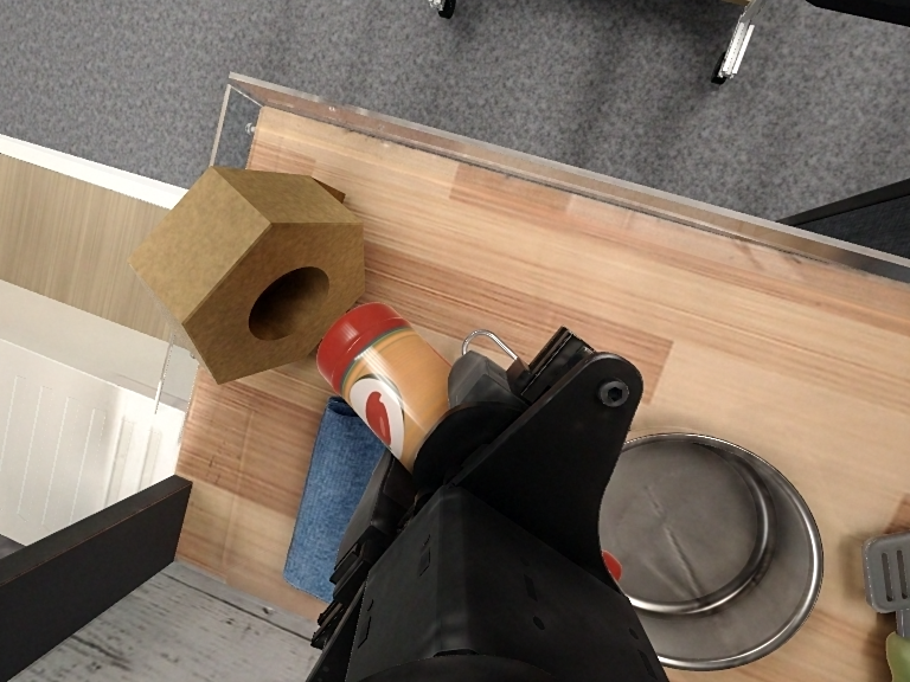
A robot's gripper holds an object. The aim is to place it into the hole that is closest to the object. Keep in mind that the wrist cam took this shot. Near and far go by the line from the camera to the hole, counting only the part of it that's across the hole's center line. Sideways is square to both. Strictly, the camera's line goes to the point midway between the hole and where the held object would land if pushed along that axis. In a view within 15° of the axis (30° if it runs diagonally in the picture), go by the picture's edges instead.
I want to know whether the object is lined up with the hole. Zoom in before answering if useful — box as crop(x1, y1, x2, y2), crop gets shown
crop(140, 150, 480, 490)
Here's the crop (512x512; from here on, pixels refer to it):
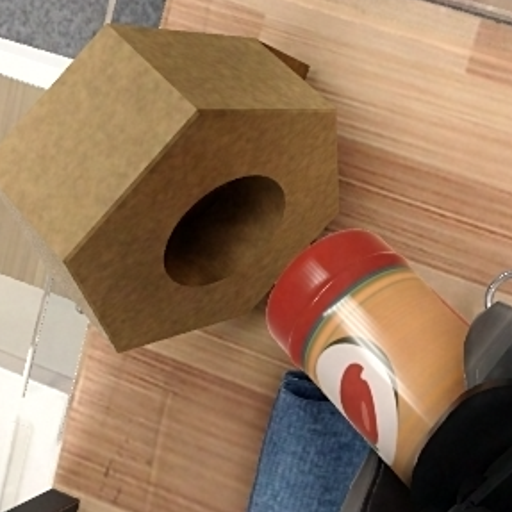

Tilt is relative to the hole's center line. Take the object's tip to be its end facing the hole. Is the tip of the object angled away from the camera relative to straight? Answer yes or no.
yes
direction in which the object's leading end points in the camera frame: [-0.69, -0.62, 0.38]
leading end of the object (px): (321, 279)
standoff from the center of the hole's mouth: 33 mm

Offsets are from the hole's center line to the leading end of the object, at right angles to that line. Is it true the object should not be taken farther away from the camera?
No

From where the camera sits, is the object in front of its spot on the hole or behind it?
in front
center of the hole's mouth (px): (228, 232)
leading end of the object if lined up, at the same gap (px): (309, 314)
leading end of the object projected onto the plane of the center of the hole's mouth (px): (236, 196)
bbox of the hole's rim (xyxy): [163, 175, 284, 286]
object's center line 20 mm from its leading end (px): (374, 334)
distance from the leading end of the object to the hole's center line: 12 mm
